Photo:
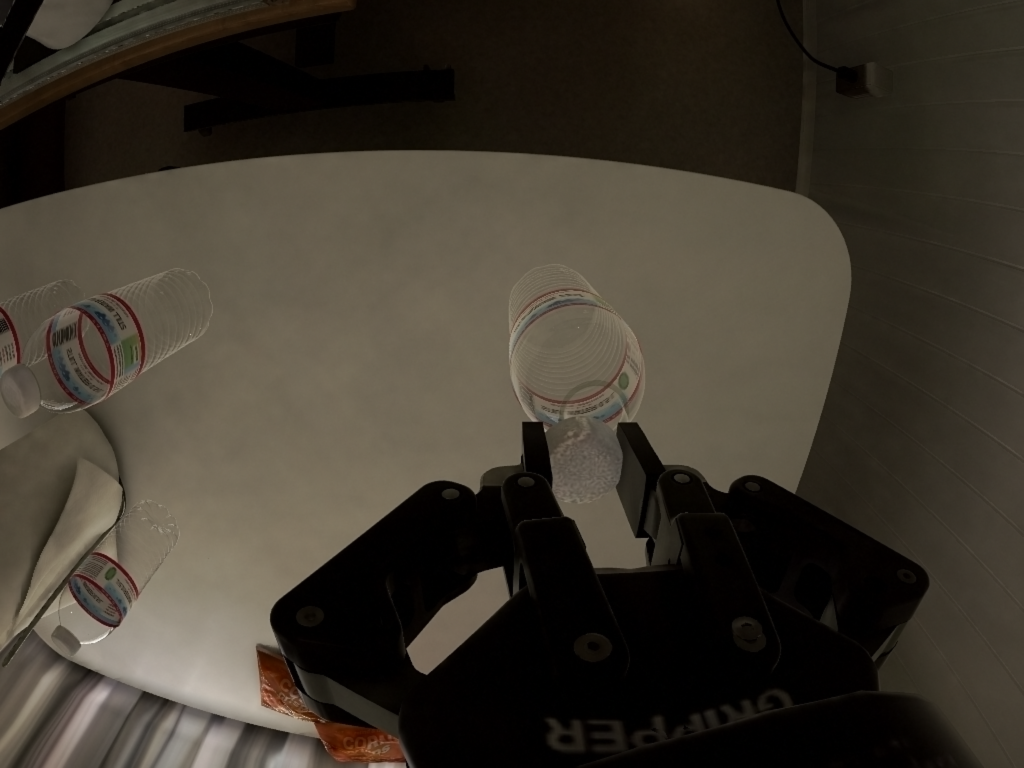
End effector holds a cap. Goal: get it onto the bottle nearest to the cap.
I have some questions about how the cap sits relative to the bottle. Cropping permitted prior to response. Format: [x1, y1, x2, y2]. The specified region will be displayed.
[480, 330, 650, 500]
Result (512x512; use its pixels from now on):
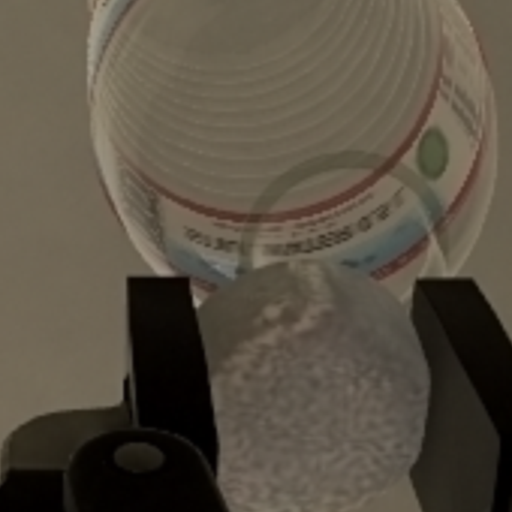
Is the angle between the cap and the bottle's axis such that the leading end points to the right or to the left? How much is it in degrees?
0°
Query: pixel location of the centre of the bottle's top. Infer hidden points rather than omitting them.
(359, 289)
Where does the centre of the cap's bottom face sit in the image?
(294, 369)
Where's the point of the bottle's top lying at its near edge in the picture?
(334, 211)
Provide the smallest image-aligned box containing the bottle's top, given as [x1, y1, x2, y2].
[268, 206, 447, 368]
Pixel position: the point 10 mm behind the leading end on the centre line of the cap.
(307, 417)
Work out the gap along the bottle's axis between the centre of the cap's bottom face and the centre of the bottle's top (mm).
17 mm
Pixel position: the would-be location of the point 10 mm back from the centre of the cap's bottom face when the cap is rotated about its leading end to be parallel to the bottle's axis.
(307, 416)
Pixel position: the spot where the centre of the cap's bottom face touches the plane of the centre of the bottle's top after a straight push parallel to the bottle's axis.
(276, 300)
